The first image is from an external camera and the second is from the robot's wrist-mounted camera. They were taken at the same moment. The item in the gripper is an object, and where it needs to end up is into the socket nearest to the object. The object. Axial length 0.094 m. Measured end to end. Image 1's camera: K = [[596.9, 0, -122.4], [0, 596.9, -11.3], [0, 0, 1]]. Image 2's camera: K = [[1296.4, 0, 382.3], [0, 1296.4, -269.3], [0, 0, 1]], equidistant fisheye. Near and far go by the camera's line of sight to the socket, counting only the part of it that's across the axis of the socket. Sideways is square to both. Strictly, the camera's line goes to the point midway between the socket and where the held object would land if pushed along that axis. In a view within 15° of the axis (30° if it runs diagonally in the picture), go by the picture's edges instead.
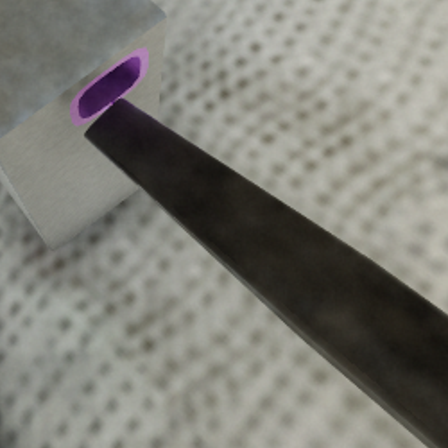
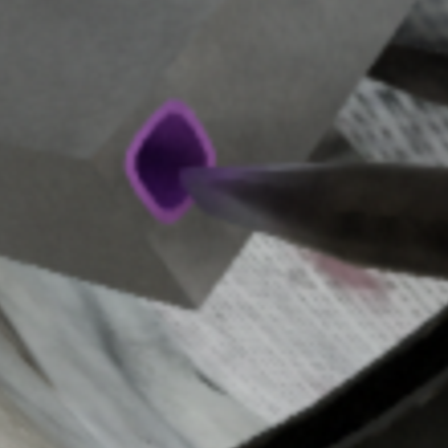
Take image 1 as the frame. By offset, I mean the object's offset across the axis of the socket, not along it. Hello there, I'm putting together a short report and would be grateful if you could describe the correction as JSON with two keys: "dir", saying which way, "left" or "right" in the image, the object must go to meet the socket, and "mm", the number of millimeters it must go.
{"dir": "right", "mm": 3.0}
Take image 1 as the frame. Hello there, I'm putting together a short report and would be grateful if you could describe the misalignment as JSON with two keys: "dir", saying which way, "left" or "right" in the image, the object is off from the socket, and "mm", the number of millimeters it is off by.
{"dir": "left", "mm": 3.0}
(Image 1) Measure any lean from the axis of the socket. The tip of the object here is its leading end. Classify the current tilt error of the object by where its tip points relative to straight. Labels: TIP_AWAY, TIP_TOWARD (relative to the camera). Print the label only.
TIP_AWAY
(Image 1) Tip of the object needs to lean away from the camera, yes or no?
No
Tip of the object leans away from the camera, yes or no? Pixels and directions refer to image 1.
Yes
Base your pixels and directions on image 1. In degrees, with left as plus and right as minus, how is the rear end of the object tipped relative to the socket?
-9°
